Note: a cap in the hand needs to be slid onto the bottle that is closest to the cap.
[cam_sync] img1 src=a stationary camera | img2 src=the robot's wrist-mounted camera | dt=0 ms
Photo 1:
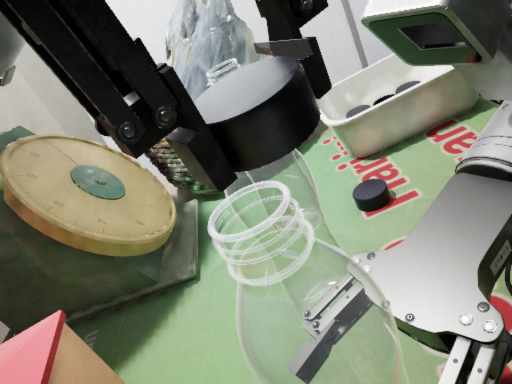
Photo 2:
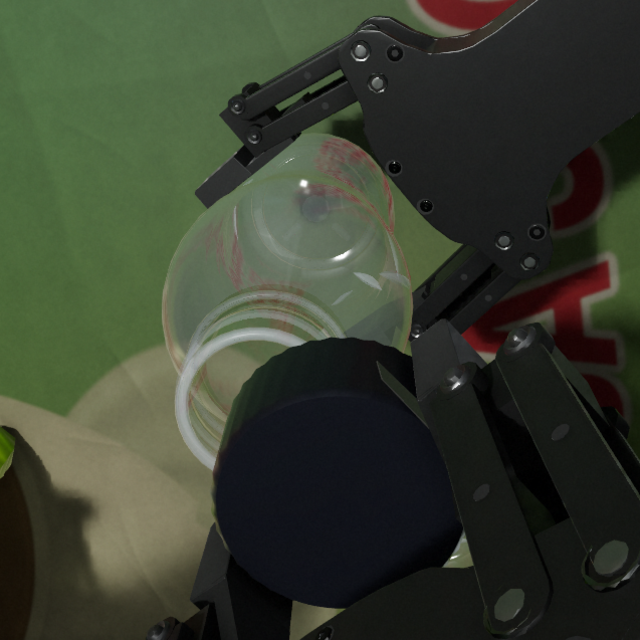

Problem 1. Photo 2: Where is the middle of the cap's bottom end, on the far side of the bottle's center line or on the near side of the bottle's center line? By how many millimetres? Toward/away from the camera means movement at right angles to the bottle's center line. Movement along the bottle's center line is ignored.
7 mm to the near side
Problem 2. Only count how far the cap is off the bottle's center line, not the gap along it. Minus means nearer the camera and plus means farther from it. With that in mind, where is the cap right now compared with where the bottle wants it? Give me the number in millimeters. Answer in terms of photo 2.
-7 mm
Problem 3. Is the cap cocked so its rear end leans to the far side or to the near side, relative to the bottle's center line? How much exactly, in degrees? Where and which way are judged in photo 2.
5° to the far side
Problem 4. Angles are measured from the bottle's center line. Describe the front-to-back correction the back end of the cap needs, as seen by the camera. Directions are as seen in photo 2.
Leaning toward the camera
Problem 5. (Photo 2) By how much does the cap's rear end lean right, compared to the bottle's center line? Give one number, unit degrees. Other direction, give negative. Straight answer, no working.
2
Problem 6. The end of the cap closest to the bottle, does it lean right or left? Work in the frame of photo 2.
It leans left.
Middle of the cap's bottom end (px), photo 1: (264, 133)
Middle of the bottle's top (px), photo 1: (246, 207)
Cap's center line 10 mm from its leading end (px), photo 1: (251, 108)
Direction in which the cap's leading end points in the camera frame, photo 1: [0.42, 0.73, 0.54]
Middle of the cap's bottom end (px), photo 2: (343, 444)
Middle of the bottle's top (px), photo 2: (258, 411)
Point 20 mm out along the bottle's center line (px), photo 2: (244, 459)
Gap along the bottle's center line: 22 mm
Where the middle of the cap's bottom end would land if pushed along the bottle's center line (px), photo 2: (346, 392)
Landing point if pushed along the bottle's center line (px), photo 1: (289, 185)
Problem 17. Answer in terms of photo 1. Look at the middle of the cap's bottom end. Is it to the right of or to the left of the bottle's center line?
Right
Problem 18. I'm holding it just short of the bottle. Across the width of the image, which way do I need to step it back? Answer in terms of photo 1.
To the left.
